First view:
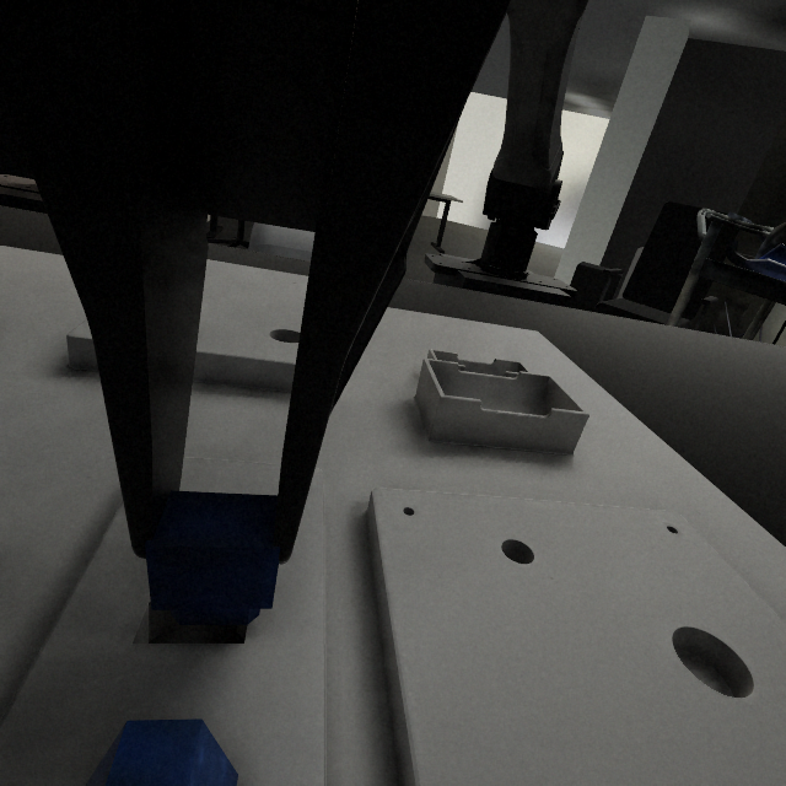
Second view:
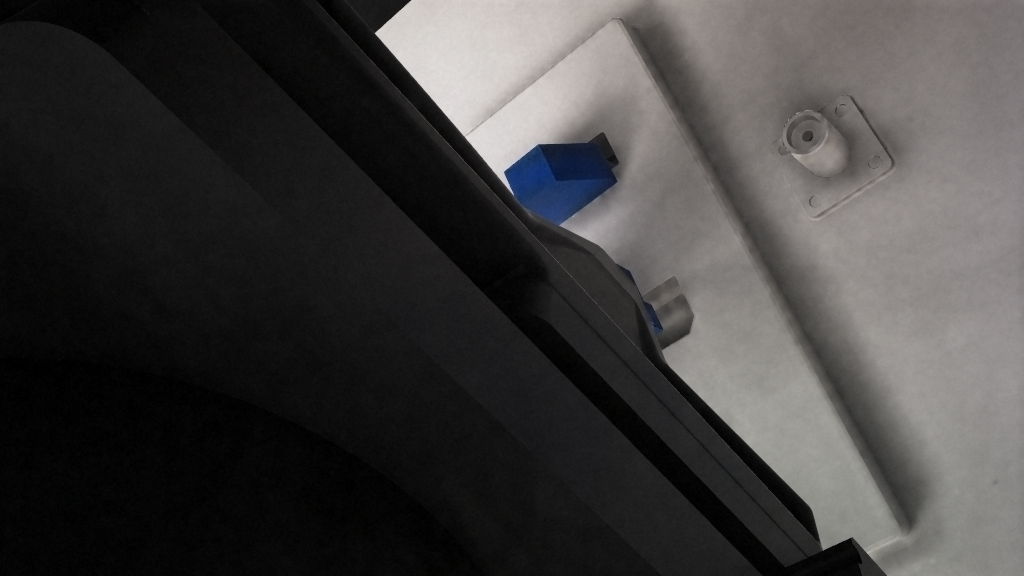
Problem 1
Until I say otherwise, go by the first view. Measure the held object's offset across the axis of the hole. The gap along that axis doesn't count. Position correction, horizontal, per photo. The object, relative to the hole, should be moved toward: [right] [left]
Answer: Left

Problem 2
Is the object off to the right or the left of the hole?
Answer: It's off to the right.

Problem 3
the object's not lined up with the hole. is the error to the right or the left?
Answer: to the right

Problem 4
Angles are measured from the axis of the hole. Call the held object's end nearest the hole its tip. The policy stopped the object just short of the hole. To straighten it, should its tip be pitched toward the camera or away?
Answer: Its tip should be pitched toward the camera.

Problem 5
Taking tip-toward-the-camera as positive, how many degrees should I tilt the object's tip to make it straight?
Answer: 6 degrees
